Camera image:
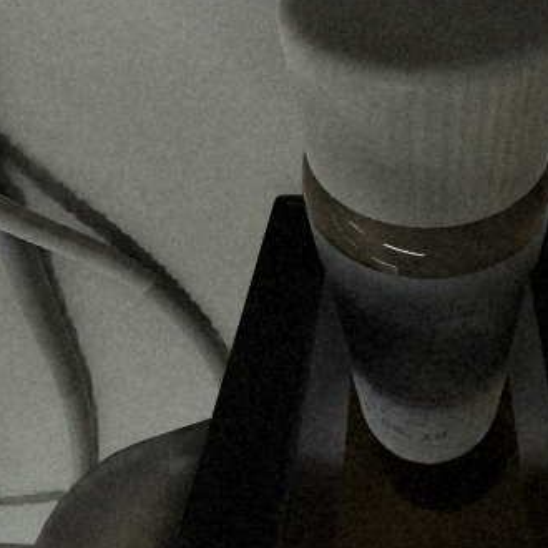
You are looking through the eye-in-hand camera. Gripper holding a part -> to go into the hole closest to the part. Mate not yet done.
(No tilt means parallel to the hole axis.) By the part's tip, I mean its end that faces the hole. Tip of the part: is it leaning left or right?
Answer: Left.

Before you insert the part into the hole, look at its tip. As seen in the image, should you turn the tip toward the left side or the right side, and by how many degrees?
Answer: The right side, 8 degrees

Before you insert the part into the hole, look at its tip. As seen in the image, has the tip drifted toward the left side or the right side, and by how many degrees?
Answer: The left side, 8 degrees

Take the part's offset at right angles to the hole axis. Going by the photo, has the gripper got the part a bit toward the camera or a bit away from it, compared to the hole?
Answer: A bit away from the camera, 1 mm.

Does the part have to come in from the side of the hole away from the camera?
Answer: Yes

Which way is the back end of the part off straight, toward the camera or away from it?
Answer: Toward the camera, by 16°.

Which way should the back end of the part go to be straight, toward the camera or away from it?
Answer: Away from the camera, by 16°.

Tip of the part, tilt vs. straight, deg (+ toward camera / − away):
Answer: -16°
